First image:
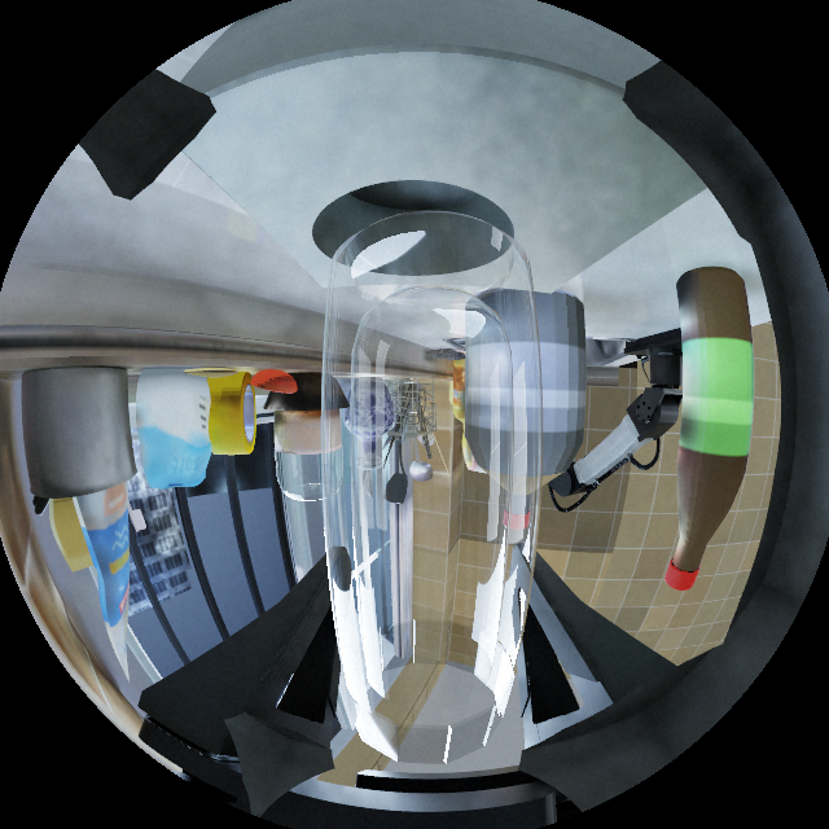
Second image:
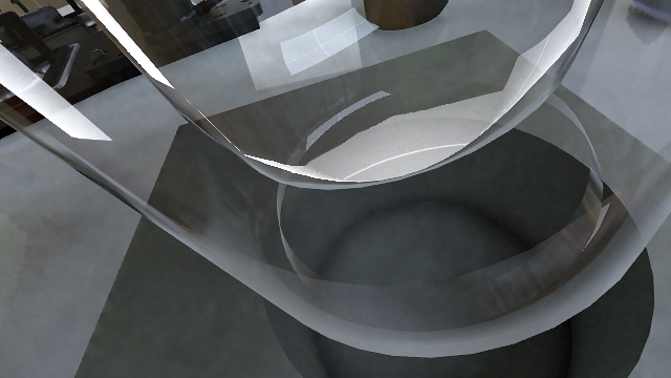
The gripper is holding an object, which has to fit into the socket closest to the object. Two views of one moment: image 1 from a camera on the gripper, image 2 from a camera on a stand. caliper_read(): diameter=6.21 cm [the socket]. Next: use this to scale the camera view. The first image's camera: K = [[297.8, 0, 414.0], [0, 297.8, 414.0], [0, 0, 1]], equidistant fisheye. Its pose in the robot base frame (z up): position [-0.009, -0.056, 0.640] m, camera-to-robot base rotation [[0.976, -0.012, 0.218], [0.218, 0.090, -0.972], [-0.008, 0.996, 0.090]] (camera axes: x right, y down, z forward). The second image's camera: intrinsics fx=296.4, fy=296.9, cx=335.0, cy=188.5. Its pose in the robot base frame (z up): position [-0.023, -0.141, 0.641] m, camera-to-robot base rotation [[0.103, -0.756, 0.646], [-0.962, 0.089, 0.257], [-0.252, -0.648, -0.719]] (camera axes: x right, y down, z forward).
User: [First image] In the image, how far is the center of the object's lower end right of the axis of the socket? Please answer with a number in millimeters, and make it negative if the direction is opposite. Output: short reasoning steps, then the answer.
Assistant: Leading end at [430, 263], socket at [413, 241]
Gap along the axis ≈ 8.0 mm
Pushed straight in, it lands at [430, 241]
Its miss has a component of 16.9 px right
Scale that way ≈ 3.21 px/mm
Offset = 16.9 / 3.21 = 5.3 mm
Final answer: 5.3
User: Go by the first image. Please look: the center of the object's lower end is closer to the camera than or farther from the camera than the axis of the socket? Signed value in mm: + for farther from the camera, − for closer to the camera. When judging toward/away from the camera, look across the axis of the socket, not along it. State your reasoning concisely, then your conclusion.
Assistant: The first image: leading end at [430, 263], socket at [413, 241]
The second image: leading end at [409, 172], socket at [419, 222]
Let g be the gap along the axis, d the offset away from the first image's camera, and s the offset to the right in the first image
s ≈ 5.2 mm
In the first image it looks 7.1 mm out along the axis: 0.88 g + 0.47 d - 0.01 s = 7.1
In the second image it looks -1.0 mm across the axis (right is positive): 0.97 d - 0.25 s = -1.0
Solving: g = 8.0 mm, d = 0.3 mm
Final answer: 0.3
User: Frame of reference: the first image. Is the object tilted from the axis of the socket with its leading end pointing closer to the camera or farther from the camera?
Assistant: Farther
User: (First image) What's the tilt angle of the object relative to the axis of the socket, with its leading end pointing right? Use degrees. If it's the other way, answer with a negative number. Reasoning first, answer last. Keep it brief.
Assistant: Leading end at [430, 263]
50 mm back along its center line: [432, 429]
If it were straight, that would be at [429, 427]
The difference has a component of 2.0 px right
At about 3.53 px/mm, that's 2.0 / 3.53 = 0.6 mm
Its tail end leans asin(0.6 / 50) = 1° that way, so its leading end points left
Final answer: -1
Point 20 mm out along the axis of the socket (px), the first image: [412, 299]
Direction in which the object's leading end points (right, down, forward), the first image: [0.00, -1.00, 0.04]
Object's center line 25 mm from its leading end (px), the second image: [366, 31]
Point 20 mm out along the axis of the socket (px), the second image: [412, 137]
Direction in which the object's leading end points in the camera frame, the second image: [0.37, 0.62, 0.69]
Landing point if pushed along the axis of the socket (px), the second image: [412, 200]
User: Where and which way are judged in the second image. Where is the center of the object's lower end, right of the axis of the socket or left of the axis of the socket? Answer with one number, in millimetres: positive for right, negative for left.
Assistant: -0.9
